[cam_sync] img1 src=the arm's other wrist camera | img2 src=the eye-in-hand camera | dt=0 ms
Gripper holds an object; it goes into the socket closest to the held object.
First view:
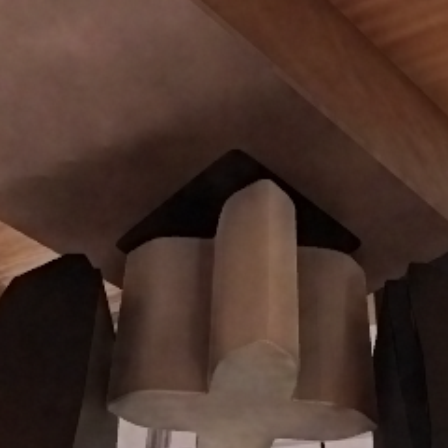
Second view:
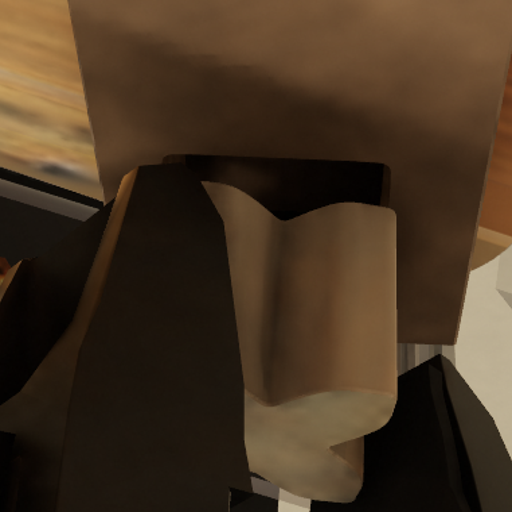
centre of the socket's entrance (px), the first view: [236, 244]
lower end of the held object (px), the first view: [246, 263]
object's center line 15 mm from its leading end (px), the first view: [244, 353]
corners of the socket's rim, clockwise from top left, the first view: [110, 245], [235, 144], [366, 243], [237, 321]
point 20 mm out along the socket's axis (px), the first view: [229, 363]
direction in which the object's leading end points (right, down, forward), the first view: [0.05, -0.81, 0.58]
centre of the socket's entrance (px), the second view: [276, 231]
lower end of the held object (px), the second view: [274, 257]
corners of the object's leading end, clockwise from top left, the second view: [176, 175], [399, 206], [358, 327], [163, 301]
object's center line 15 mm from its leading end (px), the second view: [265, 364]
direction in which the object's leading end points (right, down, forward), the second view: [0.04, -0.74, 0.67]
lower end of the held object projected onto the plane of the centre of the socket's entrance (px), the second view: [275, 243]
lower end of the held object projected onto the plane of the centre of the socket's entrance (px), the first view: [246, 252]

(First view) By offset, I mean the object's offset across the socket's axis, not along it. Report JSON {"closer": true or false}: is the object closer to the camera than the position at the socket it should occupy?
{"closer": false}

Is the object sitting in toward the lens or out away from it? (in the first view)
out

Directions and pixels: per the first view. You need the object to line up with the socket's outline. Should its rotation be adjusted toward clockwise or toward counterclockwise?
It should be adjusted toward counterclockwise.

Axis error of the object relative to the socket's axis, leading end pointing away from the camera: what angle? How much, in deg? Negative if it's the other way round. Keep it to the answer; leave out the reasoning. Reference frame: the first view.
-1

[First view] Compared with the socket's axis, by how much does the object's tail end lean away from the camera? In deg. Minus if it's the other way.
1
